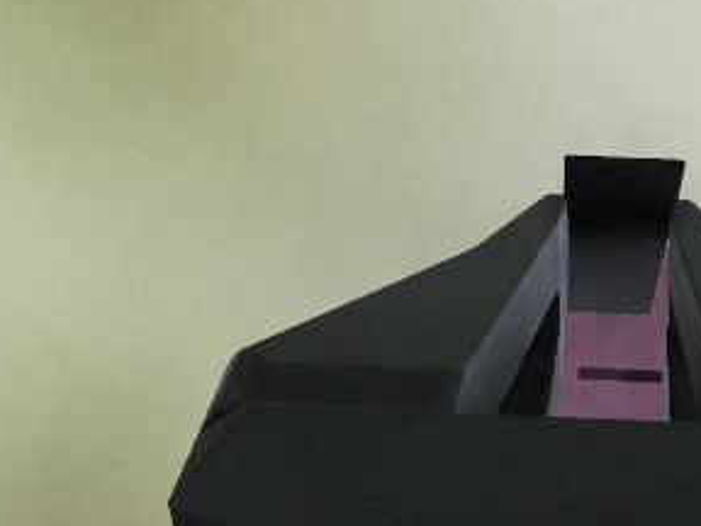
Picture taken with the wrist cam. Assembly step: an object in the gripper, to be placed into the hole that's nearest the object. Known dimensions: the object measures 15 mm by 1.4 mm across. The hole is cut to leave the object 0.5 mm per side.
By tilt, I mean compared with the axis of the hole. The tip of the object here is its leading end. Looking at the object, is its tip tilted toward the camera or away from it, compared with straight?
away
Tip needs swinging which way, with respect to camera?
Toward the camera.
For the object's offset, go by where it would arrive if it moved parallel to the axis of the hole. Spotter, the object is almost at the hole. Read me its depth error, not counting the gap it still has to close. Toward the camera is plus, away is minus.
+1.8 mm
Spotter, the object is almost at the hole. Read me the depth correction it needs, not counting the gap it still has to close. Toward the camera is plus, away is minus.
-1.8 mm
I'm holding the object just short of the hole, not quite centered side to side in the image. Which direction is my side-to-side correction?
Rightward.
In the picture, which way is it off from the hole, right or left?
left
